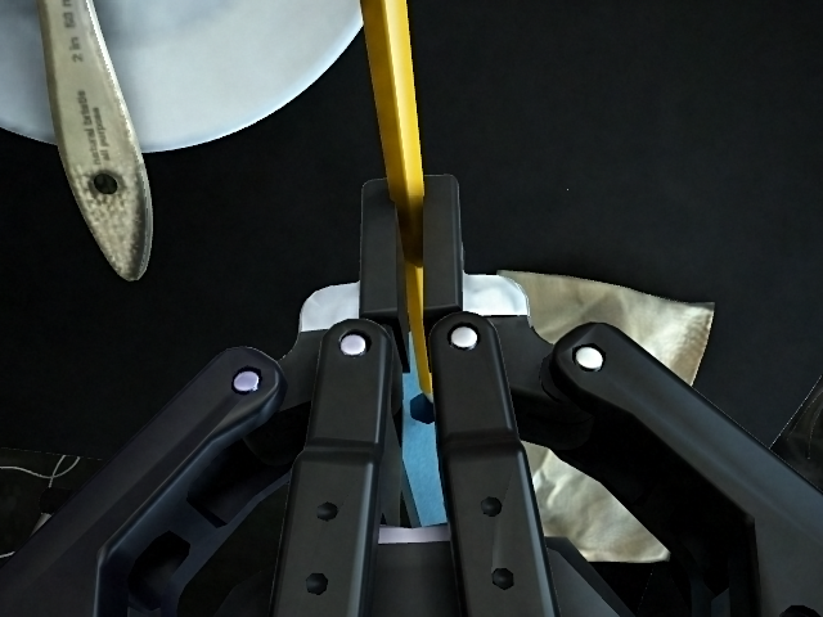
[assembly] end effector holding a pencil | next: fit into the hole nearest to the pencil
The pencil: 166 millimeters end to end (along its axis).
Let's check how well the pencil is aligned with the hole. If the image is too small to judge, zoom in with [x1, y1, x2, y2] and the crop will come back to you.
[370, 320, 500, 450]
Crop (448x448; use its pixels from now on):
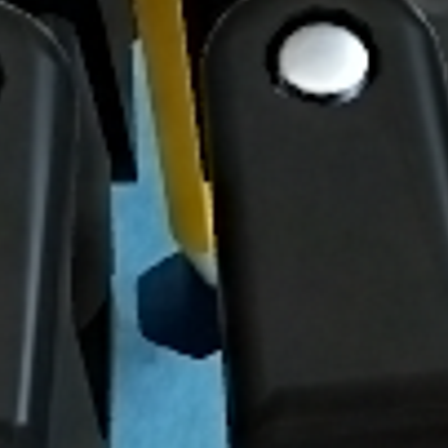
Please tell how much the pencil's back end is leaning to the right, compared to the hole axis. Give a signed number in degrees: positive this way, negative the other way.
-4
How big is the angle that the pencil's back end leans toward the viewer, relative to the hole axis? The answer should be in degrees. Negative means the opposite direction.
1
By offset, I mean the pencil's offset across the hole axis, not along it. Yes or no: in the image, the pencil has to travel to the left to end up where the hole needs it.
Yes
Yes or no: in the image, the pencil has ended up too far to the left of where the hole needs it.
No
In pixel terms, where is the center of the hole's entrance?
x=194, y=302
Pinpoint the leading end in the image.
x=217, y=289
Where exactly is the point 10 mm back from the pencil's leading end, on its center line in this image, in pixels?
x=210, y=239
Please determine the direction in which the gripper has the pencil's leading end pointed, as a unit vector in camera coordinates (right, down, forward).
[0.09, 0.59, 0.81]
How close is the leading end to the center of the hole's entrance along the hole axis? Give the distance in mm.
2.8 mm
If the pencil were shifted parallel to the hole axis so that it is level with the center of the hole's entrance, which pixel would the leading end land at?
x=216, y=302
